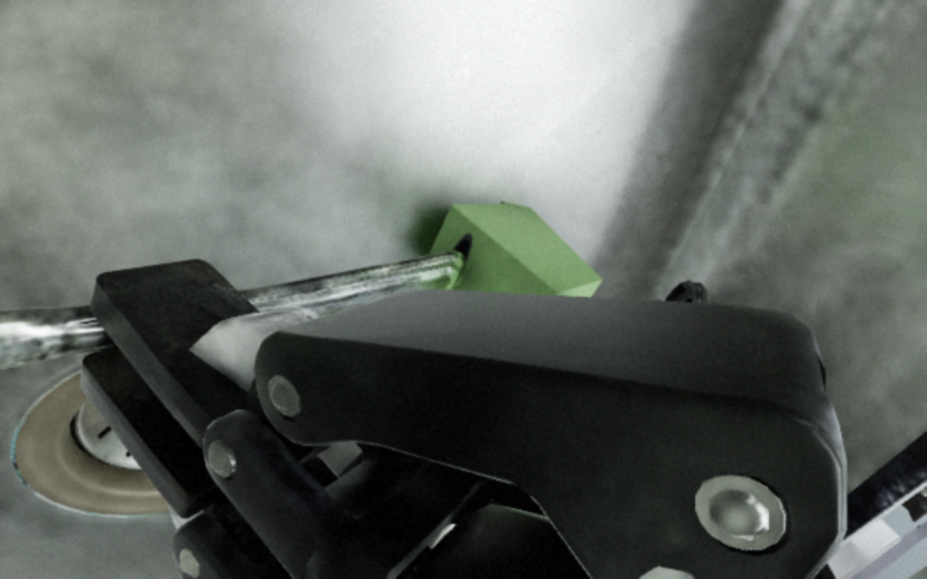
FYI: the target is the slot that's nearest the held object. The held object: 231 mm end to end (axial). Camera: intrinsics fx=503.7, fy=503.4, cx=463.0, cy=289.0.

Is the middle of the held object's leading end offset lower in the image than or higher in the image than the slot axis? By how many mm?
Lower, 3.9 mm
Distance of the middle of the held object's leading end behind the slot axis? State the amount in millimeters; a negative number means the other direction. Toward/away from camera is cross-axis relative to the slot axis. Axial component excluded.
-4.1
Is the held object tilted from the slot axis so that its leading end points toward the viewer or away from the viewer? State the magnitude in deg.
Away, 1°
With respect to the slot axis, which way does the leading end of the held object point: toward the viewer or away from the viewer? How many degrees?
Away, 1°
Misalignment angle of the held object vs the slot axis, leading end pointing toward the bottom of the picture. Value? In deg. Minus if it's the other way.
1
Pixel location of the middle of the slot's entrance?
(454, 265)
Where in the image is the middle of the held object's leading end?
(460, 275)
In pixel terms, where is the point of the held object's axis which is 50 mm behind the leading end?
(346, 292)
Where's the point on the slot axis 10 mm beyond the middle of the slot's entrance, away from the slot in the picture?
(435, 268)
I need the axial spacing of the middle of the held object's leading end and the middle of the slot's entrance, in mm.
2.3 mm
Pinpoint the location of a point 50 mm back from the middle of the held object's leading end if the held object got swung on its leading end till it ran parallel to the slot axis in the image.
(345, 296)
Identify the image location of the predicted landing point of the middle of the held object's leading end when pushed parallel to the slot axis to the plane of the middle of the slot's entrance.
(464, 275)
